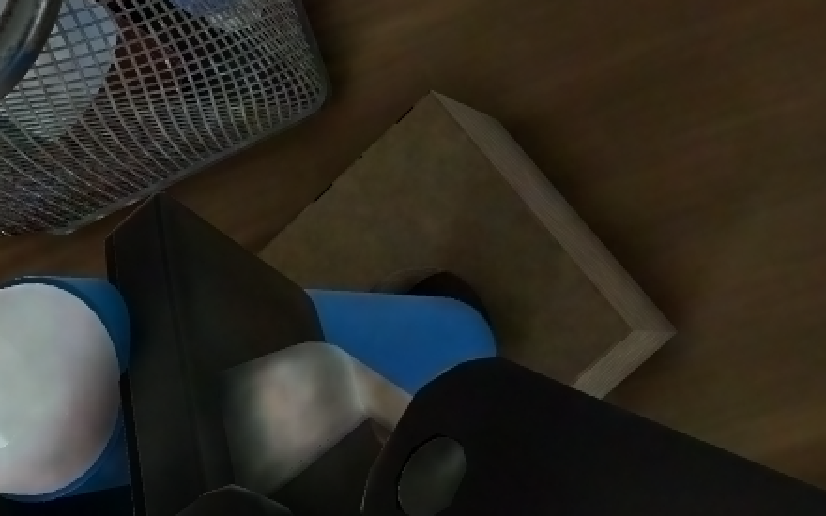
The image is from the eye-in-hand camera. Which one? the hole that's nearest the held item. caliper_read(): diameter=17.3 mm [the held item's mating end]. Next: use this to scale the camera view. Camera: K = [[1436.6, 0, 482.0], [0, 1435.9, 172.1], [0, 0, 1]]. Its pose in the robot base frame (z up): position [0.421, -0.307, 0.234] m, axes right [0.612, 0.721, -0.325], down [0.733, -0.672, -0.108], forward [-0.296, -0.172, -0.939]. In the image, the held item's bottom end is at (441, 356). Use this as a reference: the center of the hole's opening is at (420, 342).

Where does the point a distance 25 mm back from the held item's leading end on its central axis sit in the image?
(375, 361)
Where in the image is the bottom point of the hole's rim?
(421, 419)
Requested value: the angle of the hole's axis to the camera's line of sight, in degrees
21
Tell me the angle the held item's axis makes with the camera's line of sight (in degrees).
20
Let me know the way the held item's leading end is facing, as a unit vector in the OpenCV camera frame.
[0.32, 0.09, 0.94]
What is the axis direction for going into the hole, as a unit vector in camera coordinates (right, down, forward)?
[0.33, 0.11, 0.94]
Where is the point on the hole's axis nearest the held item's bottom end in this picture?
(410, 342)
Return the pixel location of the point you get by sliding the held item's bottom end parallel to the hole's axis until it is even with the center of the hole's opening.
(451, 355)
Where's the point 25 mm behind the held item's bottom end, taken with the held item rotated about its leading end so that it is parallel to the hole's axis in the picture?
(373, 358)
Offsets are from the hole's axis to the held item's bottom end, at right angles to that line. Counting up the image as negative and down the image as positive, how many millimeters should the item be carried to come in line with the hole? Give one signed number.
-2.1 mm
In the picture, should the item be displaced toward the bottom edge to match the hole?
No
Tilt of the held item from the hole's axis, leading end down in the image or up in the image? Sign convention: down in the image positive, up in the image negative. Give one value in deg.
-1
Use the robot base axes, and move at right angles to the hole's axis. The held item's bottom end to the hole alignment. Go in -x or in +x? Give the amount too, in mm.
4.7 mm -x
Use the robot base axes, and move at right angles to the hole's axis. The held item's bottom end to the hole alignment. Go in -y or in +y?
-y
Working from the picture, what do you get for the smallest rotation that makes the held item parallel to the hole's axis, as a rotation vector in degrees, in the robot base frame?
[0, -1, 0]
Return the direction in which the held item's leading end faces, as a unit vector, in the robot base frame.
[-0.02, 0.00, -1.00]
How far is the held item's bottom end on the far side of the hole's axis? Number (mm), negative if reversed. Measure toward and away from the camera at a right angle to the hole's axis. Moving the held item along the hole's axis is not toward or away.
-4.9
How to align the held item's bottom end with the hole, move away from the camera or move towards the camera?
away
